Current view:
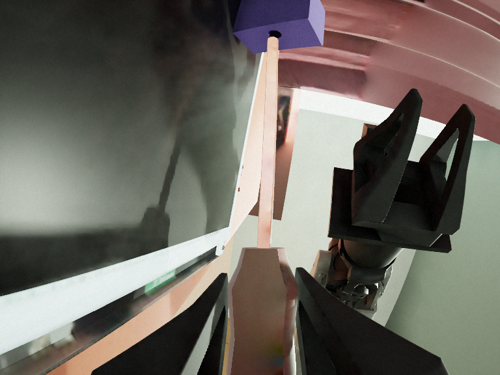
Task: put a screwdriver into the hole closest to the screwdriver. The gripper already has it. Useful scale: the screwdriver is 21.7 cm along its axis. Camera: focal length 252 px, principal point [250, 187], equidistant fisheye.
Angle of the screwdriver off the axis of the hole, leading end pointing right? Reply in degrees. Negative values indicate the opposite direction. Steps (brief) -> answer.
Leading end at [272, 40]
50 mm back along its center line: [273, 119]
If it were straight, that would be at [257, 123]
The difference has a component of 14.1 px right
At about 2.12 px/mm, that's 14.1 / 2.12 = 6.7 mm
Its rear end leans asin(6.7 / 50) = 8° that way, so its leading end points left
Answer: -8

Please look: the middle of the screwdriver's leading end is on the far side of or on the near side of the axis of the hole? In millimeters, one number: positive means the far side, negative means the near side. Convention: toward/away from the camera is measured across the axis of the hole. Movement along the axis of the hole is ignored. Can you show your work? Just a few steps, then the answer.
Leading end at [272, 40], hole at [274, 34]
Gap along the axis ≈ 7.0 mm
Pushed straight in, it lands at [274, 30]
Its miss has a component of 3.6 px to the near side
Scale that way ≈ 1.01 px/mm
Offset = 3.6 / 1.01 = 3.6 mm
Answer: -3.6

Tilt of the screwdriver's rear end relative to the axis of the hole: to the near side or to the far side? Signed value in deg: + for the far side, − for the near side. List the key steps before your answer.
If it were straight, the screwdriver would be seen about 54° from end-on
It's seen about 46° from end-on
Its rear end leans 54 - 46 = 8° to the near side, so its leading end points to the far side
Answer: -8

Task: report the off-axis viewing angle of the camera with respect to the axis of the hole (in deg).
53 degrees

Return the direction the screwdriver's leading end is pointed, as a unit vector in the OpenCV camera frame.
[0.04, -0.98, 0.18]
